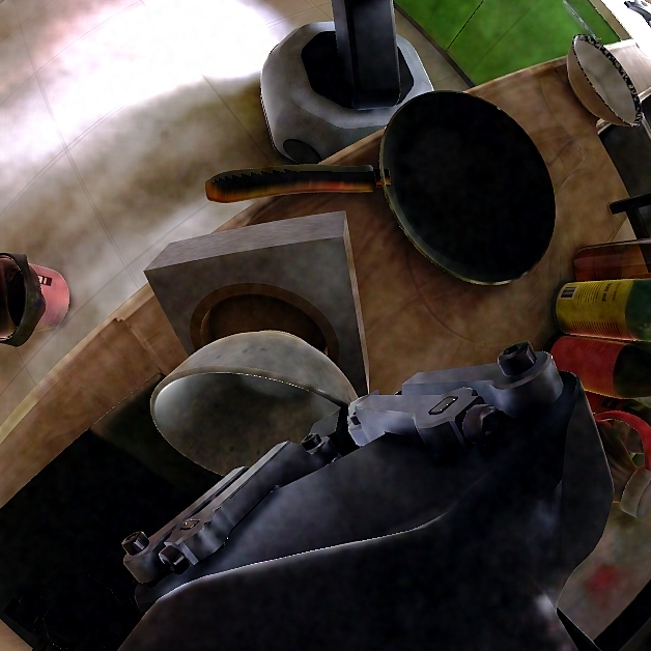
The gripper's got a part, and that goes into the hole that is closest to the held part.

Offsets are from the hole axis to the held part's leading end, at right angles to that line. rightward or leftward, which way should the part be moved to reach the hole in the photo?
leftward

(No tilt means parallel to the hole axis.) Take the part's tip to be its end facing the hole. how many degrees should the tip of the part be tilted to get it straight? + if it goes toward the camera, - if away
-2°

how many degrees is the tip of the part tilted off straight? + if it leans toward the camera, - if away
+2°

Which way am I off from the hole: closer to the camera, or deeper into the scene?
Closer to the camera.

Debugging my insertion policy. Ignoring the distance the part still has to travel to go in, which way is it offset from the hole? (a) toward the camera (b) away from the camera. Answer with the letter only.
a
